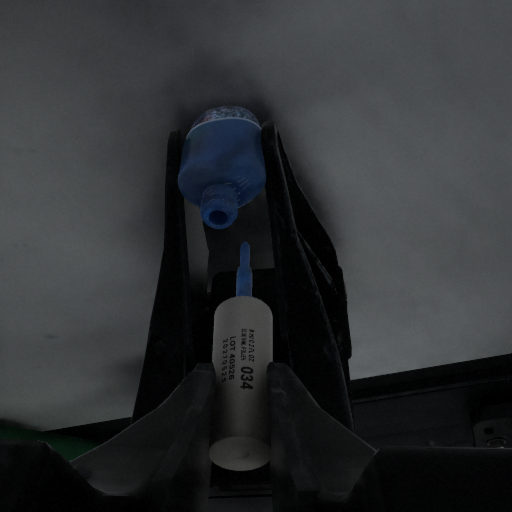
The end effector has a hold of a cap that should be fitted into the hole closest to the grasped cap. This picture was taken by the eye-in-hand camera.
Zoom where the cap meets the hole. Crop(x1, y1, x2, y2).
crop(170, 200, 340, 370)
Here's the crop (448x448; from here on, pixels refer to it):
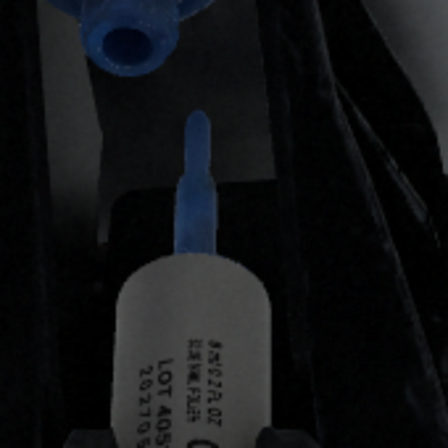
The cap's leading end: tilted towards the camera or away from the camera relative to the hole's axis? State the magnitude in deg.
8° away
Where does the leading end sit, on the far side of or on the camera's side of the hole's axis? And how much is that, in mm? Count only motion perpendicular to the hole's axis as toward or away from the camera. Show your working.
Leading end at (198, 114), hole at (127, 47)
Gap along the axis ≈ 5.8 mm
Pushed straight in, it lands at (199, 82)
Its miss has a component of 31.1 px away from the camera
Scale that way ≈ 5.64 px/mm
Offset = 31.1 / 5.64 = 5.5 mm
=> 5.5 mm to the far side
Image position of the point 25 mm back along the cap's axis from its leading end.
(194, 249)
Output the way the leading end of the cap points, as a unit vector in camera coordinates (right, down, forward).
[0.00, -0.63, 0.77]
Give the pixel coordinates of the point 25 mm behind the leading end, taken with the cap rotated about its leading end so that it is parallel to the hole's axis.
(194, 268)
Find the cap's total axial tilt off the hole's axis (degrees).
8
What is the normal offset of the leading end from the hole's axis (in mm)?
10.9
